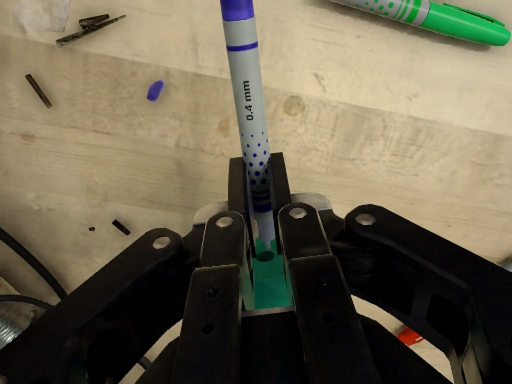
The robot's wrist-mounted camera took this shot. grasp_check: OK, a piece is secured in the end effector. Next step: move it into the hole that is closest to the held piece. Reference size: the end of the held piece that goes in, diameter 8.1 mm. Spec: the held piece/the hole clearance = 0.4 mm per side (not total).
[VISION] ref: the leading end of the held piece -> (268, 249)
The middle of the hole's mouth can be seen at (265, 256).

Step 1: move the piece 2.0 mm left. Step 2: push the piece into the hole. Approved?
Not yet. Swing the piece's rear end 8.4° away from the camera, pivoting on its leading end. Then make that move, and slide it straight in.
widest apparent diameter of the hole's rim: 19 px
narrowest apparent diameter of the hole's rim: 11 px
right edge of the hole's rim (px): (274, 255)
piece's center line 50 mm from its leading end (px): (256, 154)
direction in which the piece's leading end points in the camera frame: [0.11, 0.83, 0.54]
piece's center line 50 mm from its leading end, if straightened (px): (258, 147)
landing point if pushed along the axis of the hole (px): (269, 255)
